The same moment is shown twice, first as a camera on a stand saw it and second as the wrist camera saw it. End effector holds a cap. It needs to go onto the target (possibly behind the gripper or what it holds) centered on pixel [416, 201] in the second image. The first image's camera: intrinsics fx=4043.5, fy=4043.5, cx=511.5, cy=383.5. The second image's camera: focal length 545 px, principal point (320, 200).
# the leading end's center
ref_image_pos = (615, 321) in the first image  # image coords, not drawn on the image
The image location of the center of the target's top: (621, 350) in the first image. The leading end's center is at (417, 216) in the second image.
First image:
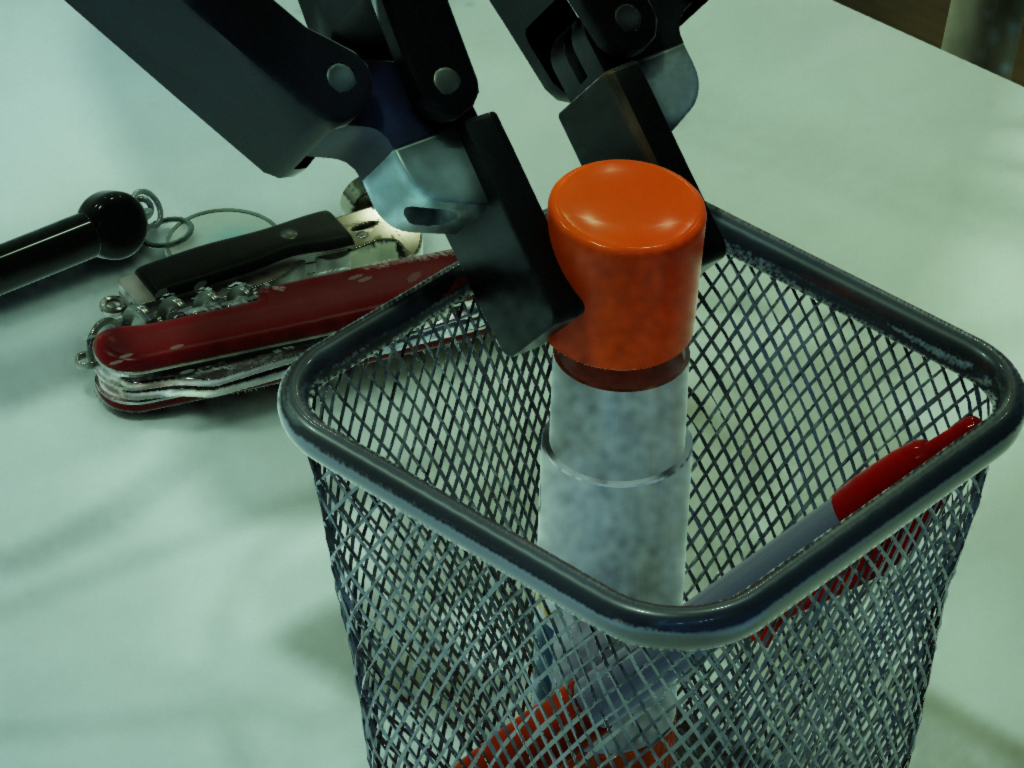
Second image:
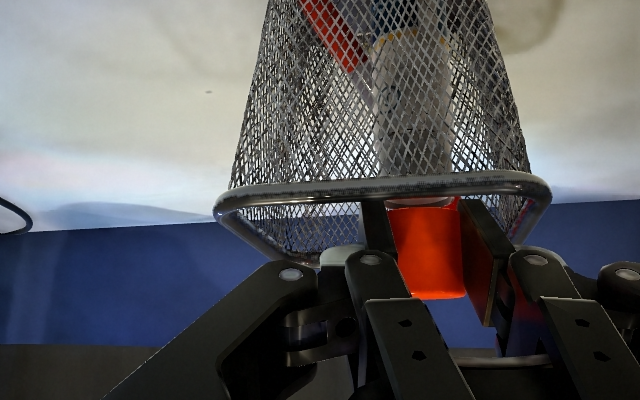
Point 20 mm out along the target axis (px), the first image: (626, 254)
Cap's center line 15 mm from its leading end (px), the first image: (622, 252)
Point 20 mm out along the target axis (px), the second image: (419, 263)
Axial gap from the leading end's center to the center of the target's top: 5 mm
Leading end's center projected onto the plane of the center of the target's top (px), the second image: (416, 199)
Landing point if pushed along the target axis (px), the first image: (613, 347)

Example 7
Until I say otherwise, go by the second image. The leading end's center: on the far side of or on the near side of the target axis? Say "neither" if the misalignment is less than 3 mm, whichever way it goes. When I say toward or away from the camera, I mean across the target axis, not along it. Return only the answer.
neither

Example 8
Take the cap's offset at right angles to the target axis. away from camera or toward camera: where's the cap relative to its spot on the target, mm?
toward camera, 2 mm

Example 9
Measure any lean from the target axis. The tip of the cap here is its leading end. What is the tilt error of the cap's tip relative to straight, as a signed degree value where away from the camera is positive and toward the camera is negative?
-4.0°

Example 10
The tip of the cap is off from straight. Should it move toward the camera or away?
away

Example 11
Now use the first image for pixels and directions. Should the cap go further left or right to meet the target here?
right

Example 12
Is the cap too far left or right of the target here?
left

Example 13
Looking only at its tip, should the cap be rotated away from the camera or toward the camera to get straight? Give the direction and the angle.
Toward the camera, 2.7°
